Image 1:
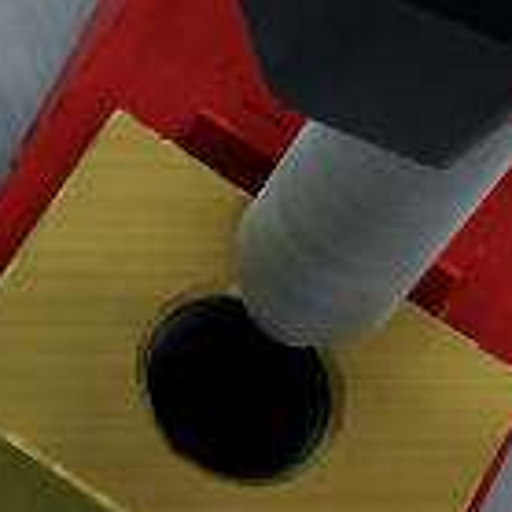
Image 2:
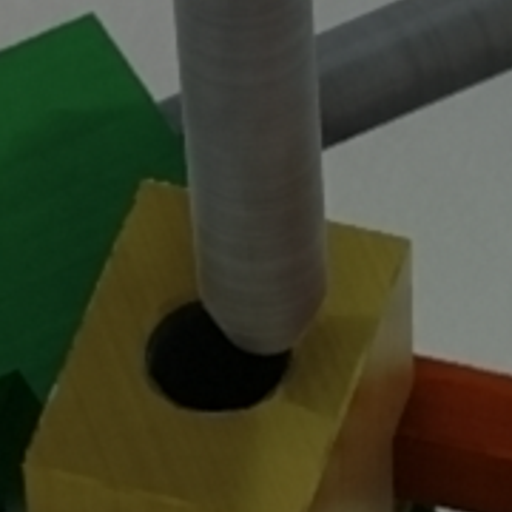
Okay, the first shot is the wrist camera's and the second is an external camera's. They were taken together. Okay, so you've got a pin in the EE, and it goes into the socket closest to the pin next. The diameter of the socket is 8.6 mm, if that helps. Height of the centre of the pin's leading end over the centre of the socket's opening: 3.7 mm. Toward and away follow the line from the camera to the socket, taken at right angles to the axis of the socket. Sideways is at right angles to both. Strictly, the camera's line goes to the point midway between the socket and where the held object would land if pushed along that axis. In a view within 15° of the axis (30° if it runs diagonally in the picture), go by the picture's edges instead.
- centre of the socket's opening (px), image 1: [240, 384]
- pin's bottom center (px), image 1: [293, 296]
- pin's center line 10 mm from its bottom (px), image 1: [361, 204]
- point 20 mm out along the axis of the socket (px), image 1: [384, 188]
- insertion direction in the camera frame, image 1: [-0.28, 0.55, 0.78]
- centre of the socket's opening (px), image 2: [217, 350]
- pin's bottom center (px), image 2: [266, 323]
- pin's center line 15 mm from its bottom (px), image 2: [254, 165]
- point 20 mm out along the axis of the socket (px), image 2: [209, 143]
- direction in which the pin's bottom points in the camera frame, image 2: [0.06, 0.56, 0.82]
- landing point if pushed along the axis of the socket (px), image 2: [267, 360]
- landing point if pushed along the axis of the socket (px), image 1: [268, 330]

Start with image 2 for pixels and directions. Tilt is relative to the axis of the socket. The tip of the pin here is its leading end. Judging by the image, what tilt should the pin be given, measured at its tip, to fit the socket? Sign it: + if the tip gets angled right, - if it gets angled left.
-2°

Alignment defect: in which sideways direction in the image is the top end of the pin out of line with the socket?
Left

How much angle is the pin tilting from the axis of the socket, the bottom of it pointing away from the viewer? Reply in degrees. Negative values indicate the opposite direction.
-1

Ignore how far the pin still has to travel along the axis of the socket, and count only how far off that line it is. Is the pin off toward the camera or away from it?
toward

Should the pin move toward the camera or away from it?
away
